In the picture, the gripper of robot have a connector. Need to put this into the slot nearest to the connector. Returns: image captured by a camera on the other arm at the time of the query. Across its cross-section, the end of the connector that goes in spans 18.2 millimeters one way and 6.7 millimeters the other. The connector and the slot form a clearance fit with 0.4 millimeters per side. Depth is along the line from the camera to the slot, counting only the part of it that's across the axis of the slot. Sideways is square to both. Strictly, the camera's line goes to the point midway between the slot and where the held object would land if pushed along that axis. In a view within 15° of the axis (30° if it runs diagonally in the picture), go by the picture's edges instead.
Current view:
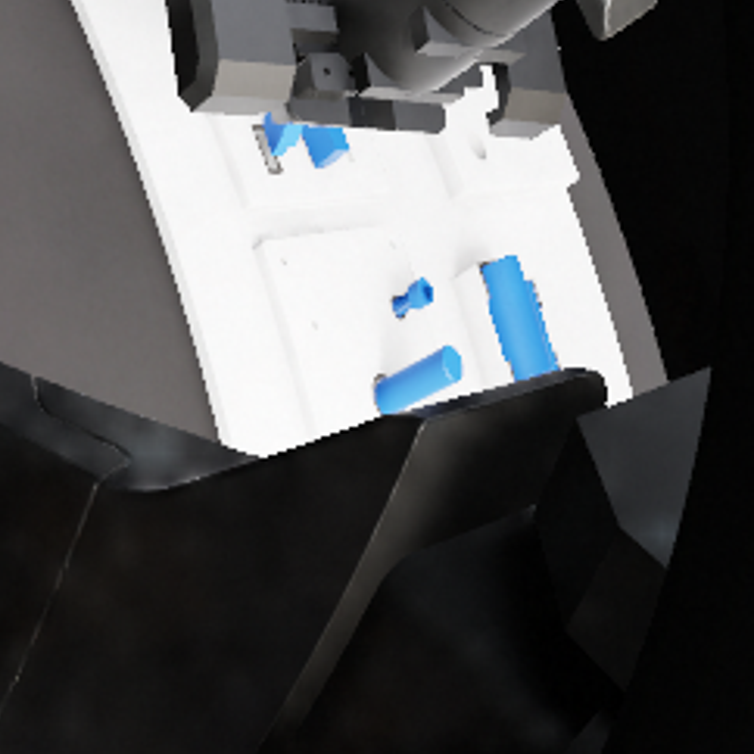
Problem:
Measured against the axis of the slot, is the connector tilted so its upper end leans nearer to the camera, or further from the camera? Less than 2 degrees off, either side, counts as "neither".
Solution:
Nearer
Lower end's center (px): (272, 137)
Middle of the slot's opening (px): (267, 149)
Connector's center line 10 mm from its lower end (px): (281, 125)
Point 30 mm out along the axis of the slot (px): (308, 115)
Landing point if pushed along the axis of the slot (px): (265, 143)
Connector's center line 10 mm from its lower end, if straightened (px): (286, 126)
